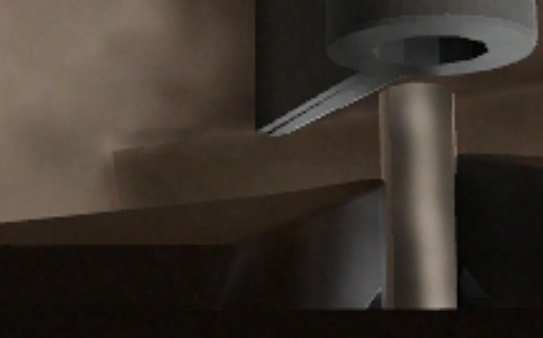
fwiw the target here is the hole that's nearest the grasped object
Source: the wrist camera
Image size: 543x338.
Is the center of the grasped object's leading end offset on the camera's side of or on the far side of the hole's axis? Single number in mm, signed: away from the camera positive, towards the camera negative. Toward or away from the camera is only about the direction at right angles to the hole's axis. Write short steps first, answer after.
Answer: Leading end at (416, 93), hole at (430, 51)
Gap along the axis ≈ 2.3 mm
Pushed straight in, it lands at (415, 72)
Its miss has a component of 21.1 px away from the camera
Scale that way ≈ 2.45 px/mm
Offset = 21.1 / 2.45 = 8.6 mm
Answer: 8.6
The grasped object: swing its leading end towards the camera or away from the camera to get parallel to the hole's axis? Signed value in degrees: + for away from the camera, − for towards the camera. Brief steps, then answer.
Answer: If it were straight, the grasped object would be seen about 77° from end-on
It's seen about 72° from end-on
Its rear end leans 77 - 72 = 5° towards the camera, so its leading end points away from the camera
Answer: -5
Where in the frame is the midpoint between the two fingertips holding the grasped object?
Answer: (420, 229)
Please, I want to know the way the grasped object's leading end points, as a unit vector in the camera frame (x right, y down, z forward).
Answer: [-0.02, -0.98, 0.22]
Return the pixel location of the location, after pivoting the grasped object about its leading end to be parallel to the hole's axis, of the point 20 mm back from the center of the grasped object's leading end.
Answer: (420, 280)
